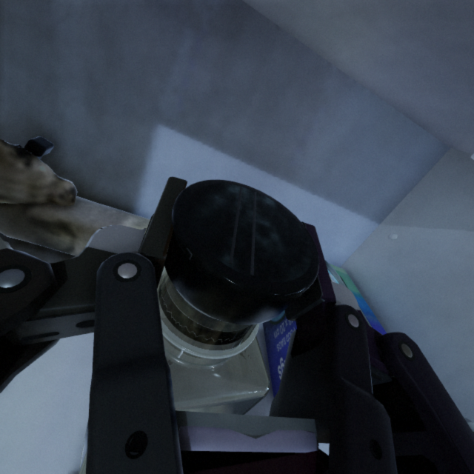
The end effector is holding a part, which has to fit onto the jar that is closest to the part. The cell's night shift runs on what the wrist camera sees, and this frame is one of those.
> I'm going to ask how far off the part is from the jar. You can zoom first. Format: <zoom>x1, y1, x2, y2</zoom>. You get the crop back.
<zoom>90, 150, 330, 390</zoom>
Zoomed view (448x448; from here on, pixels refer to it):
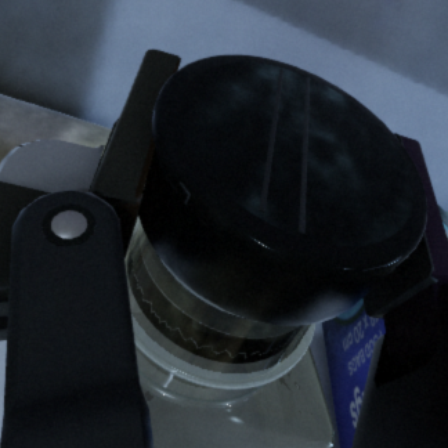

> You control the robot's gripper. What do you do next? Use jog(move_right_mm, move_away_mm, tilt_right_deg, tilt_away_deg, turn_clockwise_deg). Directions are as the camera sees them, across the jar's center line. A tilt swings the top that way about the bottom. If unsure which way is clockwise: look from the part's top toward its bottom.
jog(-0.4, 3.7, -1, 10, 0)
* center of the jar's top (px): [244, 235]
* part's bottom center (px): [265, 202]
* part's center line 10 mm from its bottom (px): [284, 172]
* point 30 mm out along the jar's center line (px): [301, 135]
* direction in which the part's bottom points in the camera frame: [-0.39, 0.68, 0.63]
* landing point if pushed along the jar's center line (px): [240, 245]
